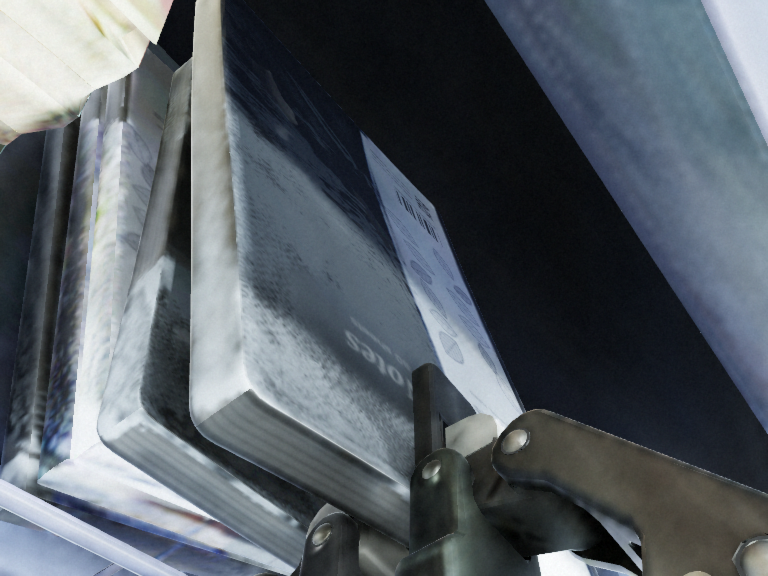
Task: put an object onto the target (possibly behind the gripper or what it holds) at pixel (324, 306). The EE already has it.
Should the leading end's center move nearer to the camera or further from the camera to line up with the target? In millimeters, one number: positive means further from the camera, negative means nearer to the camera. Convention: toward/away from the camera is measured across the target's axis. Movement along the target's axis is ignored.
+23.8

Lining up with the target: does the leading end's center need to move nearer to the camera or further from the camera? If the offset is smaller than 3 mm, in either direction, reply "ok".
further

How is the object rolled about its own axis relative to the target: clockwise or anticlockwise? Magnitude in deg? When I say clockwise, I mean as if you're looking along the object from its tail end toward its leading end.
anticlockwise, 4 deg

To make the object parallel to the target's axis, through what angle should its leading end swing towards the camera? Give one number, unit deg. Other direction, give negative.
0

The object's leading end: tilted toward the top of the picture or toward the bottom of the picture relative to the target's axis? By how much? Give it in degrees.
down, 1 deg
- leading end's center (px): [359, 279]
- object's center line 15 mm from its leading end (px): [396, 253]
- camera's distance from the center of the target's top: 26.5 cm
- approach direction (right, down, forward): [-0.79, 0.55, 0.27]
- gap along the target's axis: 23.8 mm
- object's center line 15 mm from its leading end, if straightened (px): [396, 253]
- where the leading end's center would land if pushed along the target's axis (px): [303, 319]
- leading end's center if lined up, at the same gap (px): [376, 270]
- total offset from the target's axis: 23.8 mm
